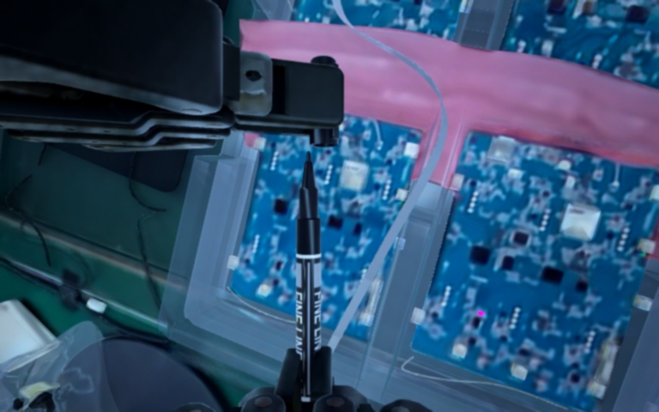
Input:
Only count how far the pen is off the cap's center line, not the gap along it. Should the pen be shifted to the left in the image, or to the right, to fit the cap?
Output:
It should be shifted to the right.

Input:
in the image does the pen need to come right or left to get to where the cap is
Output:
right
